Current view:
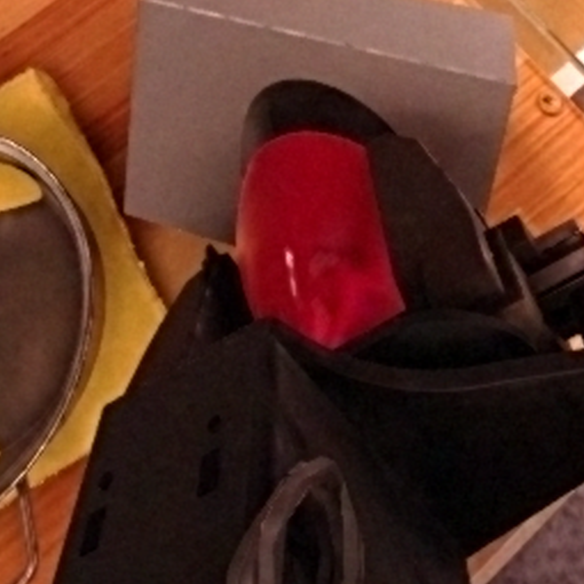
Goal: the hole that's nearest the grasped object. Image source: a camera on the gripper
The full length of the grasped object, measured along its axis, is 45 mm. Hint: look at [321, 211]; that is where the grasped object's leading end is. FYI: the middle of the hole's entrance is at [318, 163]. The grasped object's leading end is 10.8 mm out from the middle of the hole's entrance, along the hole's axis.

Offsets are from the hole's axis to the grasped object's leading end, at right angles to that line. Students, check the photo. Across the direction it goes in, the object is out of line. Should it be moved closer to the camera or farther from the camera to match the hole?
Closer
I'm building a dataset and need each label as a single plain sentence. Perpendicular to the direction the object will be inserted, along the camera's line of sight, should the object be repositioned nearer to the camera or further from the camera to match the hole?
It should be repositioned nearer to the camera.
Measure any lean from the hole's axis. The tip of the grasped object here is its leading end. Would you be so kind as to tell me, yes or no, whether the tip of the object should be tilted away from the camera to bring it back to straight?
No
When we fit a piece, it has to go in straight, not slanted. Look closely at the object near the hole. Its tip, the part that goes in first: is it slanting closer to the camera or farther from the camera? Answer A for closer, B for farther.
B
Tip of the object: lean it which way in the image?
Right
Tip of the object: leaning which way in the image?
Left
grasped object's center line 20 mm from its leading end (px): [323, 274]
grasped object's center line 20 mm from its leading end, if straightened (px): [300, 271]
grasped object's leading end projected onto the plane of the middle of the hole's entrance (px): [330, 184]
